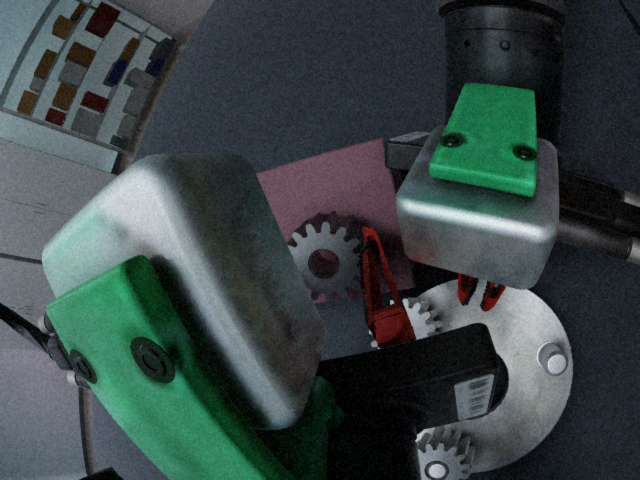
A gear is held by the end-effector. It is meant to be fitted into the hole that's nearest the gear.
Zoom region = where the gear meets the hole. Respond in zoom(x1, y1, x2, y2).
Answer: zoom(250, 140, 420, 310)
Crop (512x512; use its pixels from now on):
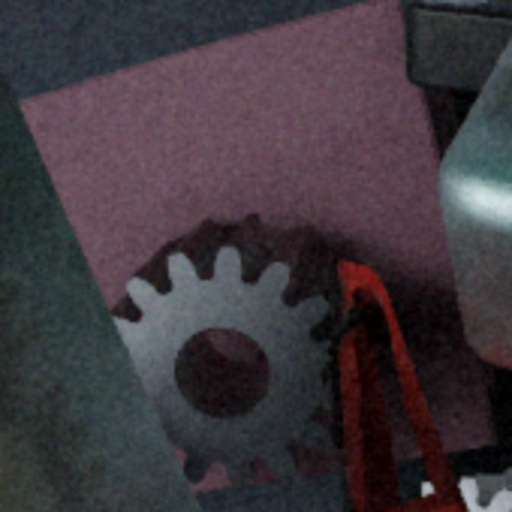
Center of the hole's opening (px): [236, 331]
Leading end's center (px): [246, 324]
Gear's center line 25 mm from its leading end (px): [222, 373]
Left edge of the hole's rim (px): [131, 328]
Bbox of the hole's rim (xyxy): [131, 219, 347, 441]
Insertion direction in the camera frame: [0.28, -0.06, 0.96]
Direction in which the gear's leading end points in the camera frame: [0.19, -0.29, 0.94]
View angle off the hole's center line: 15.5°
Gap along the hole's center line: 8 mm
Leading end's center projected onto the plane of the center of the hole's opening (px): [256, 321]
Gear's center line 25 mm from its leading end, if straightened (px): [208, 337]

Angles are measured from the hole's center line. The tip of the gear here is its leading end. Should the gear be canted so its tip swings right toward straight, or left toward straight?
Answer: Right

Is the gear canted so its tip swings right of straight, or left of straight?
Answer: Left

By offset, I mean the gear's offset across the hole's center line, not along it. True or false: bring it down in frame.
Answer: True

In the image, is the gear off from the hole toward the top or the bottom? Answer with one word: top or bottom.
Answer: top

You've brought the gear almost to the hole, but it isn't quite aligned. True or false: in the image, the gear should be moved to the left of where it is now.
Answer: True

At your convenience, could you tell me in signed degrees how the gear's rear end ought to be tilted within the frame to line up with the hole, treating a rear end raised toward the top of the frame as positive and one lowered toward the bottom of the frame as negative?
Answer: +13.4°

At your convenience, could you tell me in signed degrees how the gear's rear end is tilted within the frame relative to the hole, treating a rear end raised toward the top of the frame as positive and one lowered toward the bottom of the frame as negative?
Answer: -13.4°
